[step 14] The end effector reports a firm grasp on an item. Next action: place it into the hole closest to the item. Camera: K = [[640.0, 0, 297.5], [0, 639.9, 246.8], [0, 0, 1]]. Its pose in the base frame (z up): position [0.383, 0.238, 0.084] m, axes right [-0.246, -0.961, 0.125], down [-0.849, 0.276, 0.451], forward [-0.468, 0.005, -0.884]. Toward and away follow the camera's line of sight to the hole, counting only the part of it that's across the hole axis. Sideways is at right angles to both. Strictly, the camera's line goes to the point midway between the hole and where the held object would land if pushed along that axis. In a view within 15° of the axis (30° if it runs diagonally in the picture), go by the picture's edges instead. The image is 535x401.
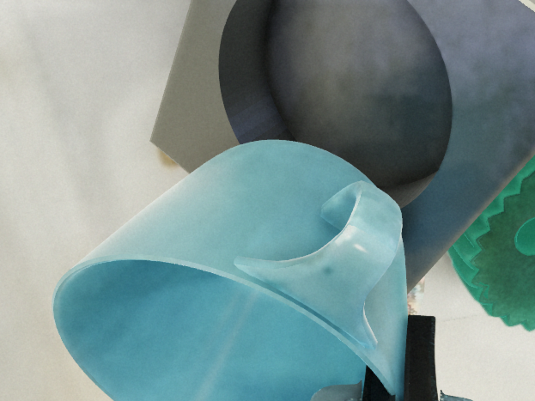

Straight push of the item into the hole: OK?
Not yet. Swing the item's rear end 16° up in the image, pivoting on its leading end. Shift the item 24.6 mm up in the image and 25.3 mm toward the camera. Then push it straight in.
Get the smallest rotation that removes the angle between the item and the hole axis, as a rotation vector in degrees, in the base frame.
[-8, 11, -9]
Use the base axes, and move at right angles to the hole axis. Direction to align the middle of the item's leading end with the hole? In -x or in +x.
+x
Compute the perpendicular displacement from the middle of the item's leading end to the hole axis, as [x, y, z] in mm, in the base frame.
[34.1, -7.7, 4.8]
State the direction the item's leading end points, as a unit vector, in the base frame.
[0.21, -0.51, -0.83]
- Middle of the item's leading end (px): [302, 219]
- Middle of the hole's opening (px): [325, 101]
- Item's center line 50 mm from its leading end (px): [242, 342]
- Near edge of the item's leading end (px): [368, 173]
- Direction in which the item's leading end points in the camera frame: [0.33, -0.70, 0.64]
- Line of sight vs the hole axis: 36°
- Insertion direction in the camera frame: [0.52, -0.49, 0.69]
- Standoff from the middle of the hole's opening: 14.1 mm
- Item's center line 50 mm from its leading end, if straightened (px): [205, 305]
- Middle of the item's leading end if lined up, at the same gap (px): [301, 118]
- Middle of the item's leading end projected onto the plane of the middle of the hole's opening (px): [323, 200]
